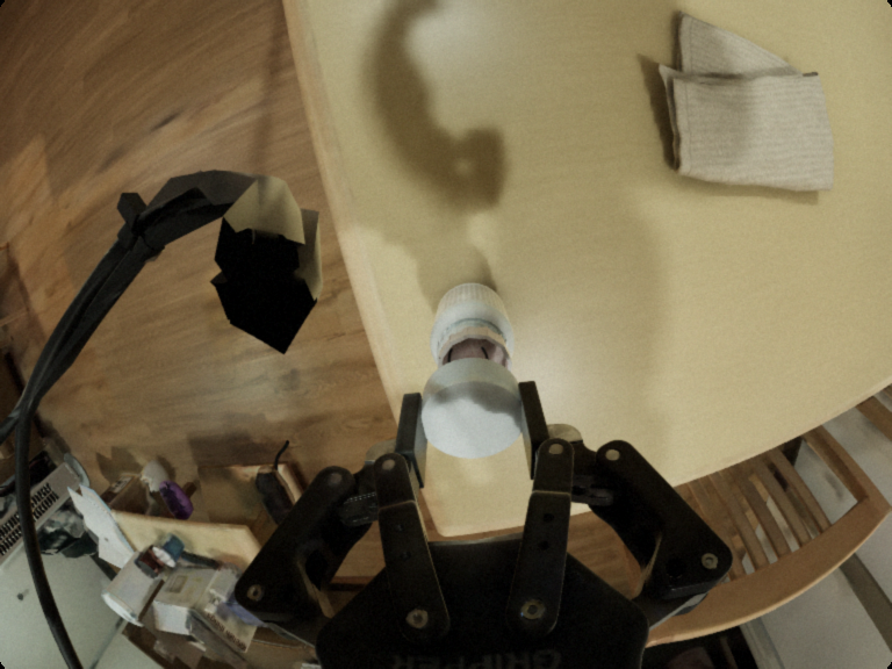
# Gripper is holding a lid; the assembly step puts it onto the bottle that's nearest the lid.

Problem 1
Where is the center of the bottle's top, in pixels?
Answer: (475, 369)
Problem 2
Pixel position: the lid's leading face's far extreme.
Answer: (473, 434)
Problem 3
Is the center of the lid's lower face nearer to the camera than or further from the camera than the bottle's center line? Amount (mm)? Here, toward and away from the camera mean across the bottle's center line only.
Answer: 3.1 mm further
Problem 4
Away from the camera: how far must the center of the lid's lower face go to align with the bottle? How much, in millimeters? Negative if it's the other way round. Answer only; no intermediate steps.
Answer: -3.1
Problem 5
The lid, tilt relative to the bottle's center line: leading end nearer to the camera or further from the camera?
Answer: Nearer
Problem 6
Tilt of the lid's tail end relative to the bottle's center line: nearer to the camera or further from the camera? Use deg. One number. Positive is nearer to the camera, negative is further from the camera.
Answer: -9
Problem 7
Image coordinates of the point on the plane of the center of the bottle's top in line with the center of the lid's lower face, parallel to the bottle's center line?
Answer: (471, 374)
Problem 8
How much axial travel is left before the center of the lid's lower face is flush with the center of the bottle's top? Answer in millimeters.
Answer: 25.2 mm
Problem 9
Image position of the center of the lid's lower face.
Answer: (471, 398)
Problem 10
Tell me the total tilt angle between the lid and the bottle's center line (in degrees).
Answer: 9
